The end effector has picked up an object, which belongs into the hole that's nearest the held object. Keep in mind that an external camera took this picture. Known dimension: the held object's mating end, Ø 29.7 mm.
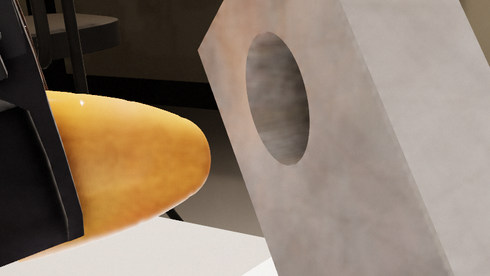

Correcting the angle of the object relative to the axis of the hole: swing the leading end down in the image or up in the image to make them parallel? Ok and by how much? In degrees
up, 7°
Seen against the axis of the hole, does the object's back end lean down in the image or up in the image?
up
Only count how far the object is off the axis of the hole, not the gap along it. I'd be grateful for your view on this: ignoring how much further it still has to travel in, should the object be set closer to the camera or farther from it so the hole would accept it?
closer
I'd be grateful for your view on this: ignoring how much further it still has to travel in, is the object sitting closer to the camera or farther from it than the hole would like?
farther
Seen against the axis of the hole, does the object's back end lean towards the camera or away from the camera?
away
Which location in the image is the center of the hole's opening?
(275, 99)
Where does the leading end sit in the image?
(209, 154)
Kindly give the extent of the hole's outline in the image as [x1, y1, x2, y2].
[245, 31, 309, 165]
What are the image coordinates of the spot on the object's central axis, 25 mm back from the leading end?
(96, 166)
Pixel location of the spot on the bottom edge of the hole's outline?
(290, 165)
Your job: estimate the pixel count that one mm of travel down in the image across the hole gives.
4.4
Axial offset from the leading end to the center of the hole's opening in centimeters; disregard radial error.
1.5 cm
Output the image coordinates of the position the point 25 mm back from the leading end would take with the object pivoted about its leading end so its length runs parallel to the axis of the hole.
(101, 179)
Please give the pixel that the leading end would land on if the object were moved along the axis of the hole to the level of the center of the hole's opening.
(267, 140)
